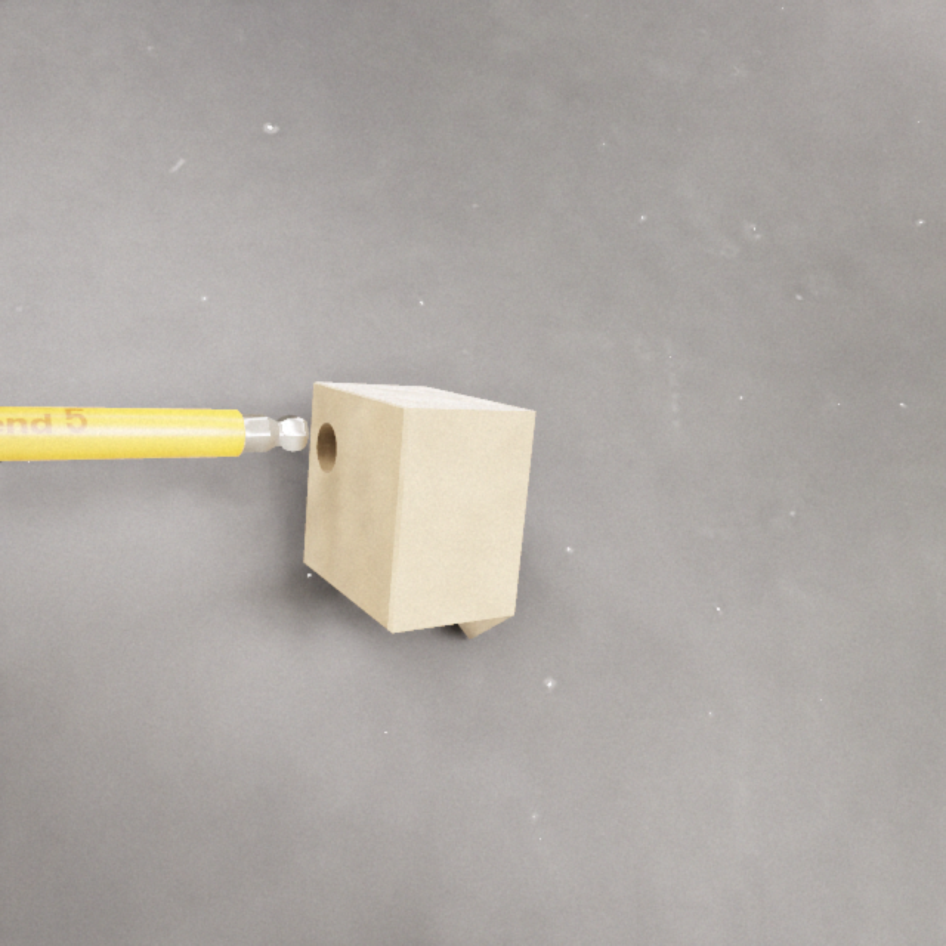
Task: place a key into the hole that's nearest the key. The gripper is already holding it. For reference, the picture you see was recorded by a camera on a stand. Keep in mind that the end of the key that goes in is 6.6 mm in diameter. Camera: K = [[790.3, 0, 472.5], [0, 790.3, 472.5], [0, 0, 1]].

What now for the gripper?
Move the key 2.6 mm down in the image and 4.0 mm farther from the camera. Then push it straight in.
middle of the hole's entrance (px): (326, 447)
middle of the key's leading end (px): (304, 432)
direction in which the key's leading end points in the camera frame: [0.83, -0.03, 0.56]
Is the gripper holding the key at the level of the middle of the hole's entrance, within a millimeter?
no
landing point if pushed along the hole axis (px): (335, 433)
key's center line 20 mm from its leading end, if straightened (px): (184, 432)
